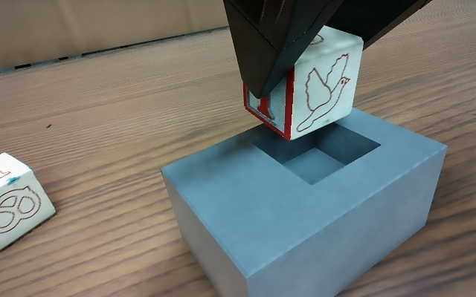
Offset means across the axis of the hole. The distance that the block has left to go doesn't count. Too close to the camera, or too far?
Too far.
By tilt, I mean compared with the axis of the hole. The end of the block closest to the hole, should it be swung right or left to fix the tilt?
It should be swung right.
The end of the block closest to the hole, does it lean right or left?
It leans left.
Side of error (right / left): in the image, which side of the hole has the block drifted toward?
Left
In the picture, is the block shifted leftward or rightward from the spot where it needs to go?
It's shifted leftward.
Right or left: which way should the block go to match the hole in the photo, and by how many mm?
Right, 6.8 mm
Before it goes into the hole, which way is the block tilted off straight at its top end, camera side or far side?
Camera side
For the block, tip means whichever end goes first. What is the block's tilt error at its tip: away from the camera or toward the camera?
The tip is off by 3° away from the camera.
